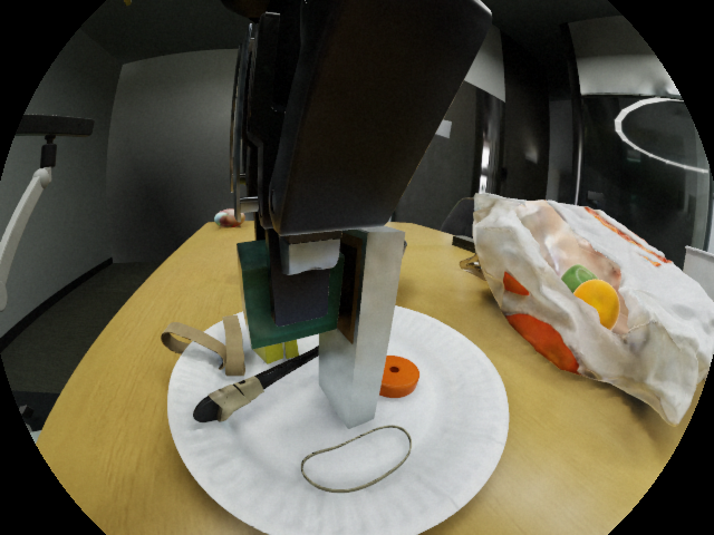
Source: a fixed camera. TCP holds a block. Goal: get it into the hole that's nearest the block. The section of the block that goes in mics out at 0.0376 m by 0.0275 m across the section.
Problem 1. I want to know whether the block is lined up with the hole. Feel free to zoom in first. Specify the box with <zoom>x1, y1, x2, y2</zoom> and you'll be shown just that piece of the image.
<zoom>190, 170, 370, 350</zoom>
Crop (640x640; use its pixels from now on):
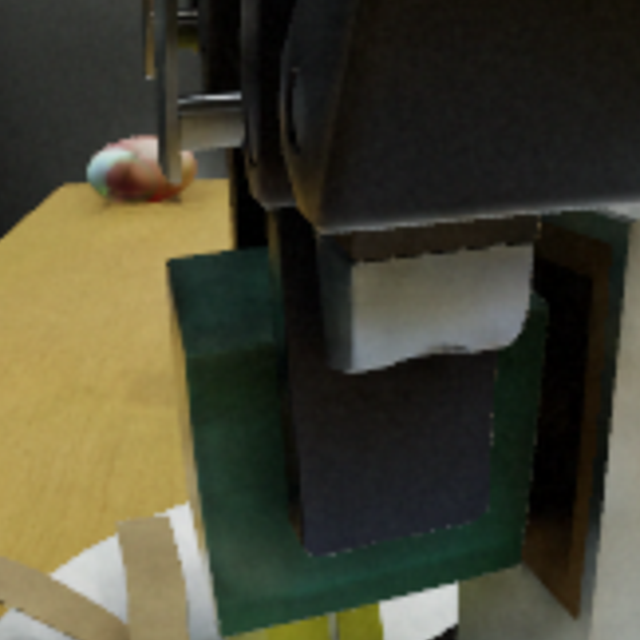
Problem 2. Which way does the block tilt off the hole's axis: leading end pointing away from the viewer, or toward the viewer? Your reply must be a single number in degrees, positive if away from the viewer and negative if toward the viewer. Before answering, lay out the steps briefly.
If it were straight, the block would be seen about 67° from end-on
It's seen about 67° from end-on
Its back end leans 67 - 67 = 0°
Answer: 0
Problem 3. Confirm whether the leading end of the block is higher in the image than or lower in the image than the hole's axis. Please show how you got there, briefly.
Leading end at [494, 391], hole at [527, 398]
Gap along the axis ≈ 3.1 mm
Pushed straight in, it lands at [515, 388]
Its miss has a component of 11.0 px toward the top of the picture
Scale that way ≈ 7.74 px/mm
Offset = 11.0 / 7.74 = 1.4 mm
Answer: higher
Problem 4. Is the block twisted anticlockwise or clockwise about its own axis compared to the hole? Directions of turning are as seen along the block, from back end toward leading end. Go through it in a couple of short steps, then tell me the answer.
Across its leading end, its midline runs from [485, 504] to [506, 257]
Matched to the hole, that would run from [494, 516] to [495, 250]
So it's rolled about 10° clockwise
Answer: clockwise
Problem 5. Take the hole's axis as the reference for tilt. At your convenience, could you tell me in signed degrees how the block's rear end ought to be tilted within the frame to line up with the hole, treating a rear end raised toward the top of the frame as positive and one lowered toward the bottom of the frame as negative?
+3°
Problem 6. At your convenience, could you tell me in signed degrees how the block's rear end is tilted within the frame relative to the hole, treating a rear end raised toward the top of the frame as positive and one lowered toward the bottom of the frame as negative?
-3°
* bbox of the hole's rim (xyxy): [478, 230, 594, 580]
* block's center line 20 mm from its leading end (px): [346, 416]
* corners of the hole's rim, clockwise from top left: [490, 230], [594, 281], [568, 580], [478, 484]
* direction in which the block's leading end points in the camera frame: [0.86, -0.13, 0.49]
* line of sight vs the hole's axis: 65°
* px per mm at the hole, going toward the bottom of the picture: 7.8
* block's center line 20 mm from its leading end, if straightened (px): [345, 408]
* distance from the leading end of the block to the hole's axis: 3.5 mm
